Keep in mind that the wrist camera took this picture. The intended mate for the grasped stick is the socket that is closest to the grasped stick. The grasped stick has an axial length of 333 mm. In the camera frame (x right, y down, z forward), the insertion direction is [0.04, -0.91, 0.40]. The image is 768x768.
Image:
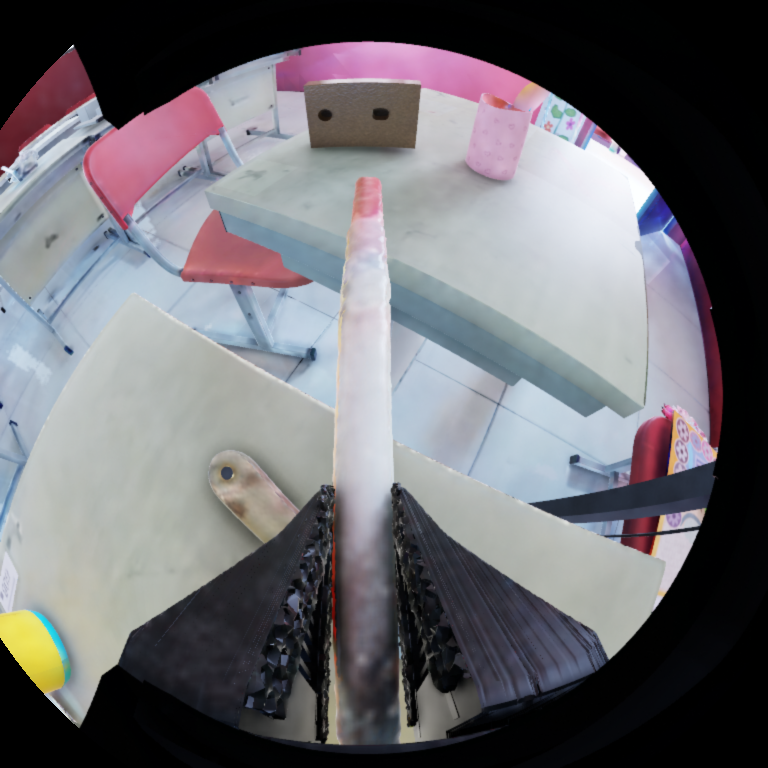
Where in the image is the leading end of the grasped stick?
x=368, y=185
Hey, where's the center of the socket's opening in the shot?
x=380, y=114
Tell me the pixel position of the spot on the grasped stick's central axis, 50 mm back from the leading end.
x=367, y=217
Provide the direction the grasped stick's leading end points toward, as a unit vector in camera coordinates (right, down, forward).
[-0.02, -0.87, 0.50]
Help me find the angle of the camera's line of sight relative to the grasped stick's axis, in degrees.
24°
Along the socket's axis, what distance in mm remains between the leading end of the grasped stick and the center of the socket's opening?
Hard to tell from this far: about 155 to 198 mm. A closer look would settle it.
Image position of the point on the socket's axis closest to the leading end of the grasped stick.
x=368, y=185
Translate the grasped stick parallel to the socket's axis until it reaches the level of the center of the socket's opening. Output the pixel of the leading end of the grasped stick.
x=380, y=114
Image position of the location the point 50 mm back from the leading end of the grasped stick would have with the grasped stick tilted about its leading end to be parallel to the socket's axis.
x=362, y=224
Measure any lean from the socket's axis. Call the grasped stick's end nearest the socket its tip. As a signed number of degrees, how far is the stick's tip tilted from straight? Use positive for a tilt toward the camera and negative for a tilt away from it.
-7°
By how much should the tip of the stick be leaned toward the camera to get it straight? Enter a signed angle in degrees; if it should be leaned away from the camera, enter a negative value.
7°
